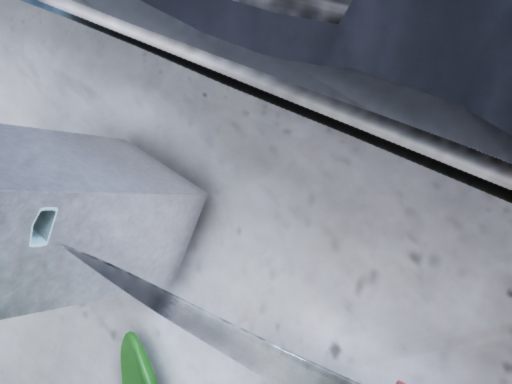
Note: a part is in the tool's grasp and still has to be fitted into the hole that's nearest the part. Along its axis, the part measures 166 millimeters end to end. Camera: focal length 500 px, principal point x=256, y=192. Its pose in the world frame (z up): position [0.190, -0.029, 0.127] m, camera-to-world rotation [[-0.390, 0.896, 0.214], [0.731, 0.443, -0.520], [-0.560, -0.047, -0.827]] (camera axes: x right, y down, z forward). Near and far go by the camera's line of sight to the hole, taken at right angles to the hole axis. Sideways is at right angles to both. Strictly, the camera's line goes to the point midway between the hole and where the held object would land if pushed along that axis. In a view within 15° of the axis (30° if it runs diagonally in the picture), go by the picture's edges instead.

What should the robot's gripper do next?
Tilt the part's rear end 12 degrees toward the bottom of the picture and 15 degrees nearer to the camera, pivoting on its leading end. Then slide it straight in.
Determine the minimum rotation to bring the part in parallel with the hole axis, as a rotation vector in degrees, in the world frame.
[19, 0, -1]
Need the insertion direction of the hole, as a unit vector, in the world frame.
[0.00, -1.00, 0.00]
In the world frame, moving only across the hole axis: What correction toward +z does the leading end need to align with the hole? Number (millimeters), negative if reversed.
0.3
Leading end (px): x=59, y=243
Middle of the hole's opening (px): x=42, y=227
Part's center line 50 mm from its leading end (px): x=250, y=350
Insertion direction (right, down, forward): [-0.73, -0.44, 0.52]
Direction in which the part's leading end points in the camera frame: [-0.88, -0.42, 0.22]
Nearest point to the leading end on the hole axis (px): x=58, y=243
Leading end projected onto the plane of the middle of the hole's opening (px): x=43, y=227
